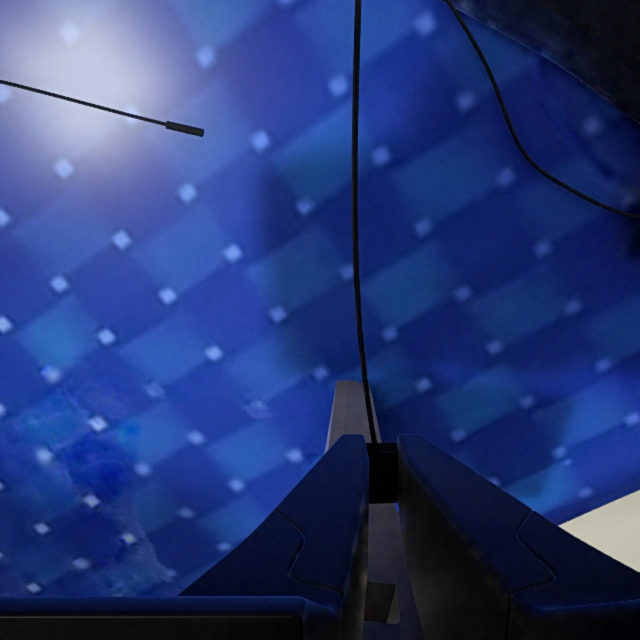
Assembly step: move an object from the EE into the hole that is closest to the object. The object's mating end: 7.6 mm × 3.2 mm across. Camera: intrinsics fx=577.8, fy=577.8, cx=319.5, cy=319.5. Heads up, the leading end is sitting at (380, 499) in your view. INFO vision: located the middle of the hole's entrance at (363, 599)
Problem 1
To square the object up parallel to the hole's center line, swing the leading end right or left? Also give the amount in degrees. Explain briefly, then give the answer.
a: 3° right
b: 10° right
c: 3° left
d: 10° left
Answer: Leading end at (380, 499)
50 mm back along its center line: (385, 229)
If it were straight, that would be at (439, 240)
The difference has a component of 55.7 px left
At about 6.62 px/mm, that's 55.7 / 6.62 = 8.4 mm
Its back end leans asin(8.4 / 50) = 10° that way, so its leading end points right
So: d
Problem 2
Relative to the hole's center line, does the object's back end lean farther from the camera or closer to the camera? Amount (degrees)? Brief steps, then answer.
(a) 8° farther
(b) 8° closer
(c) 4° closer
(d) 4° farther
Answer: If it were straight, the object would be seen about 49° from end-on
It's seen about 53° from end-on
Its back end leans 53 - 49 = 4° farther from the camera, so its leading end points closer to the camera
So: d
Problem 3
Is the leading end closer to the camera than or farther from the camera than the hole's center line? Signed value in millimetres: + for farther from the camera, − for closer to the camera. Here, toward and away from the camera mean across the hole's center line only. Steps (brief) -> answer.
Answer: Leading end at (380, 499), hole at (363, 599)
Gap along the axis ≈ 16.0 mm
Pushed straight in, it lands at (365, 562)
Its miss has a component of 36.5 px farther from the camera
Scale that way ≈ 4.23 px/mm
Offset = 36.5 / 4.23 = 8.6 mm
So: 8.6
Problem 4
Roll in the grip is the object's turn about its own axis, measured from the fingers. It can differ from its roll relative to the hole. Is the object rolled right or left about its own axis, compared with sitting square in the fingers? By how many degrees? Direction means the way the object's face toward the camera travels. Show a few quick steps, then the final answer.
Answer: Across its leading end, its midline runs from (361, 499) to (398, 499)
Square in the fingers, that would run from (361, 499) to (399, 499)
So it's rolled about 2° right
So: 2° right
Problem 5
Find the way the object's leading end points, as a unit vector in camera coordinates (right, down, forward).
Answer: [0.02, 0.94, 0.33]
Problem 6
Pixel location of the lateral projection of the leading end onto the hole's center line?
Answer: (379, 534)
